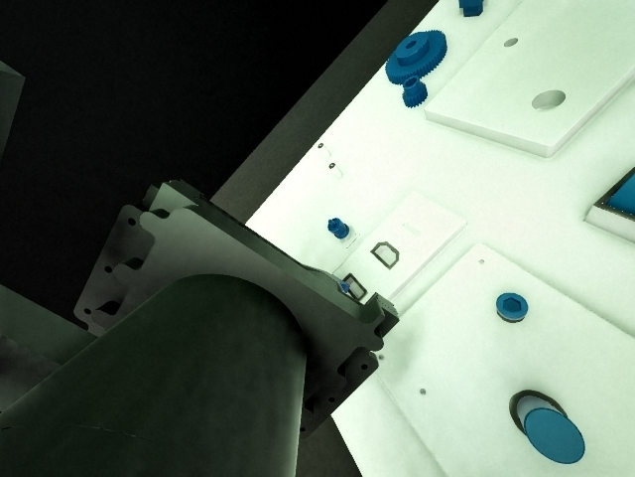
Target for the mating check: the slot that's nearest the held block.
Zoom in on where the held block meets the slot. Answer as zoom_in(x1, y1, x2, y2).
zoom_in(300, 210, 400, 310)
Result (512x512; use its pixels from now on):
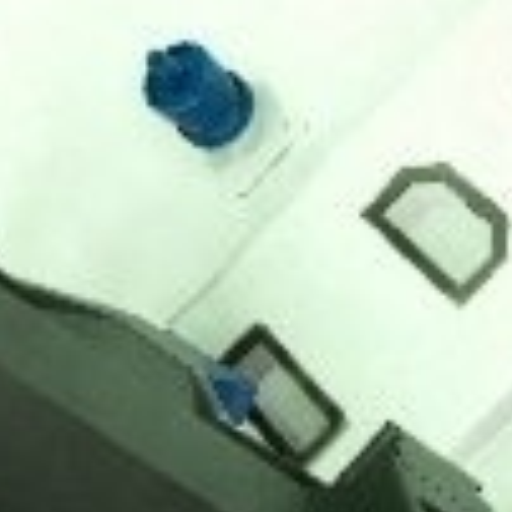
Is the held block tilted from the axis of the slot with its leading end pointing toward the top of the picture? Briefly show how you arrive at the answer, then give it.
Leading end at (205, 377)
10 mm back along its center line: (172, 376)
If it were straight, that would be at (174, 361)
The difference has a component of 13.6 px toward the bottom of the picture
At about 6.6 px/mm, that's 13.6 / 6.6 = 2.1 mm
Its tail end leans asin(2.1 / 10) = 12° that way, so its leading end points toward the top of the picture
Final answer: yes
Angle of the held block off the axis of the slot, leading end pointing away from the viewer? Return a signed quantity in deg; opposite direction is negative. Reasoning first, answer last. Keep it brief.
Leading end at (205, 377)
10 mm back along its center line: (172, 376)
If it were straight, that would be at (174, 361)
The difference has a component of 4.4 px toward the viewer
At about 5.52 px/mm, that's 4.4 / 5.52 = 0.8 mm
Its tail end leans asin(0.8 / 10) = 5° that way, so its leading end points away from the viewer
Final answer: 5
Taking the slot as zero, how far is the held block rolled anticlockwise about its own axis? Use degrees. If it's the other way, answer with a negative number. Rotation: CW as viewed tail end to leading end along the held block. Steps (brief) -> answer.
Across its leading end, its midline runs from (196, 395) to (214, 359)
Matched to the slot, that would run from (192, 392) to (217, 362)
So it's rolled about 15° anticlockwise
Final answer: 15
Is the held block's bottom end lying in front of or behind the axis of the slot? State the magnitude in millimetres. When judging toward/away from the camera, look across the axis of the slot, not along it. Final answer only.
9.4 mm behind
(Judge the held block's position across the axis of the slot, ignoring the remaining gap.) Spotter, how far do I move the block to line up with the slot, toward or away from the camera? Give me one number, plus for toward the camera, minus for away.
+9.4 mm
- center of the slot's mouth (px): (277, 396)
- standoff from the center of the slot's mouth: 6.4 mm
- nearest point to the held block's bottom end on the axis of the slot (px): (259, 386)
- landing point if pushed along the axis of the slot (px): (224, 387)
